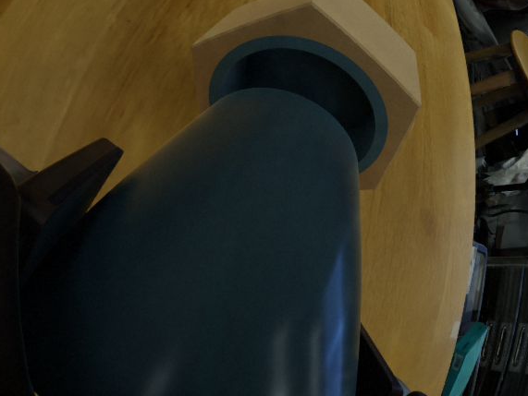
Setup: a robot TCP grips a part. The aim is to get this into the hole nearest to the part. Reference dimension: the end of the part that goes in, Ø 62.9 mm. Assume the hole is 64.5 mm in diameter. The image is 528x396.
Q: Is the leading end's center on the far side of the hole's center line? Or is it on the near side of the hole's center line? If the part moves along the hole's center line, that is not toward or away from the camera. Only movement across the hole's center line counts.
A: near side
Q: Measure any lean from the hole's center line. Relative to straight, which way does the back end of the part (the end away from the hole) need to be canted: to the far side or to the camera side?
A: Far side
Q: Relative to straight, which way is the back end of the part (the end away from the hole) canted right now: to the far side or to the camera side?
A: Camera side
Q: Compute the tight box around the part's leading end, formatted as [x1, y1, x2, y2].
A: [203, 85, 357, 211]
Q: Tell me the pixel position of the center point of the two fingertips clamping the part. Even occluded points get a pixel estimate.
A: (219, 247)
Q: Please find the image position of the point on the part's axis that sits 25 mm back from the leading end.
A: (250, 214)
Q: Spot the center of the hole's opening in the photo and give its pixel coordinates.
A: (293, 122)
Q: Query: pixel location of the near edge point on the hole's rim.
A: (321, 56)
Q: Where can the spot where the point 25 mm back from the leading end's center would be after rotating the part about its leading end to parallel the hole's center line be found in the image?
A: (249, 218)
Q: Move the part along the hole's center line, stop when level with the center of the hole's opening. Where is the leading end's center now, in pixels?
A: (294, 116)
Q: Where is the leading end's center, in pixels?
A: (276, 158)
